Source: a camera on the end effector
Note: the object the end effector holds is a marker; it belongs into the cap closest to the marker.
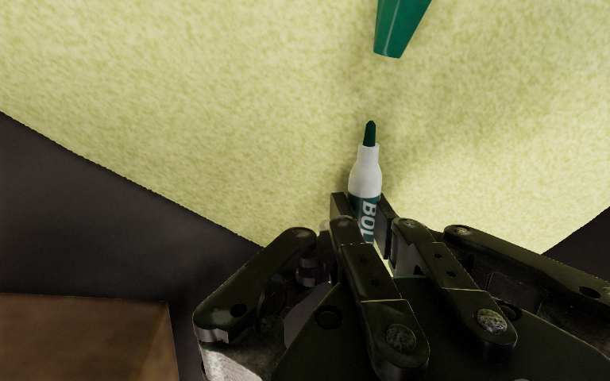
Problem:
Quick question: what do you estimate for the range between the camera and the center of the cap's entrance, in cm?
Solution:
14.5 cm
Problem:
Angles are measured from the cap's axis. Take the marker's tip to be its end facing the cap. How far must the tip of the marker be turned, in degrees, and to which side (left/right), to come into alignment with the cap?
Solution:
11.4 degrees, right
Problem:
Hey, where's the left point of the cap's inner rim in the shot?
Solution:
(373, 52)
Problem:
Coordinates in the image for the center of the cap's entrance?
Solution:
(386, 55)
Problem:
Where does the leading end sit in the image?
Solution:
(371, 120)
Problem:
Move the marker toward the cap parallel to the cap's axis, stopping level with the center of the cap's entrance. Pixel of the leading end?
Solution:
(391, 56)
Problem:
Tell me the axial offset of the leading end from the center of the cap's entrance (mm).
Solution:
28.5
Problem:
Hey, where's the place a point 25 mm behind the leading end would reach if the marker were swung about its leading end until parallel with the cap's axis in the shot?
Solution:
(357, 166)
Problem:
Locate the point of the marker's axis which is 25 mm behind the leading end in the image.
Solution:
(366, 168)
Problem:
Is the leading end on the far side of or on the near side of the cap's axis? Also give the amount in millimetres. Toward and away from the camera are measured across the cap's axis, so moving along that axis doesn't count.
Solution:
Can't tell exactly from this view: probably between 8.0 mm to the near side and 12.0 mm to the far side. I'd look again from closer, or from another side.
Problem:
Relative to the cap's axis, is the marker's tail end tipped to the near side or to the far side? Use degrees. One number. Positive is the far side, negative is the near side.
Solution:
-0.9
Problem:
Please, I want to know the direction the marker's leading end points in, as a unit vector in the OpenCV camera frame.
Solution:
[0.00, -0.88, -0.47]
